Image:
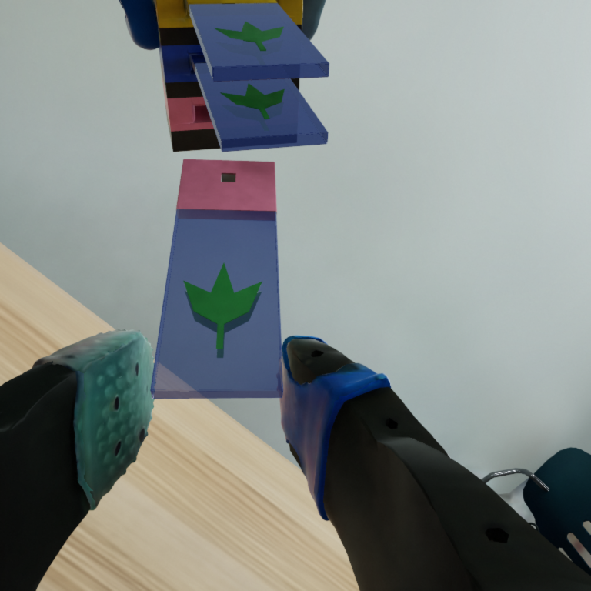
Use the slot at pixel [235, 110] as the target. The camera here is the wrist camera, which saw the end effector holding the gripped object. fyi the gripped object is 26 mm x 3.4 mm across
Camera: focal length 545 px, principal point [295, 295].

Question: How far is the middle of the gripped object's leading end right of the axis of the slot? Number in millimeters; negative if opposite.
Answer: -7.5

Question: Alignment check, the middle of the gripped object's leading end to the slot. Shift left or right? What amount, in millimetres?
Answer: right, 7.5 mm

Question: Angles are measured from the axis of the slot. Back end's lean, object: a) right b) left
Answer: b

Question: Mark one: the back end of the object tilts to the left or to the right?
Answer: left

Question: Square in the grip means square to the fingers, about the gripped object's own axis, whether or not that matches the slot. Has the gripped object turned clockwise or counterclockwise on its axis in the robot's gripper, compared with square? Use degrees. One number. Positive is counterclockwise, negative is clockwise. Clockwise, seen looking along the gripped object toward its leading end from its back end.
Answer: -1

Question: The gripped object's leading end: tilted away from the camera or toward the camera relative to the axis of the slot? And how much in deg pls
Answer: toward, 5 degrees

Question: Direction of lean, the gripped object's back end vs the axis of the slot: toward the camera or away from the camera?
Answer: away

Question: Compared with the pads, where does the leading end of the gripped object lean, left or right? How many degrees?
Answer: left, 1 degree

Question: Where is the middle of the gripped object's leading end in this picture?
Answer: [229, 164]

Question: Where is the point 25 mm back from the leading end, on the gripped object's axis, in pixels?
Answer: [226, 222]

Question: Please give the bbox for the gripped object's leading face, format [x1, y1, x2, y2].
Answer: [183, 158, 274, 170]

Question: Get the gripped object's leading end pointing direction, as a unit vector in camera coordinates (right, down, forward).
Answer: [-0.05, -0.75, 0.66]

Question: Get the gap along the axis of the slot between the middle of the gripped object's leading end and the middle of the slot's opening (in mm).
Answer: 35.1 mm

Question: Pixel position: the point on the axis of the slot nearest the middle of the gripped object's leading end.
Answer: [254, 158]

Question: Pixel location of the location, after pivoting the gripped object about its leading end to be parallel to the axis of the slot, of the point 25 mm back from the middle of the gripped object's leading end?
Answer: [244, 210]

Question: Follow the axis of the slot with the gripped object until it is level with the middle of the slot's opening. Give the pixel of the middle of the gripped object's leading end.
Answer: [214, 116]

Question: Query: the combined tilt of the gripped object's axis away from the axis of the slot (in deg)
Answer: 14 degrees
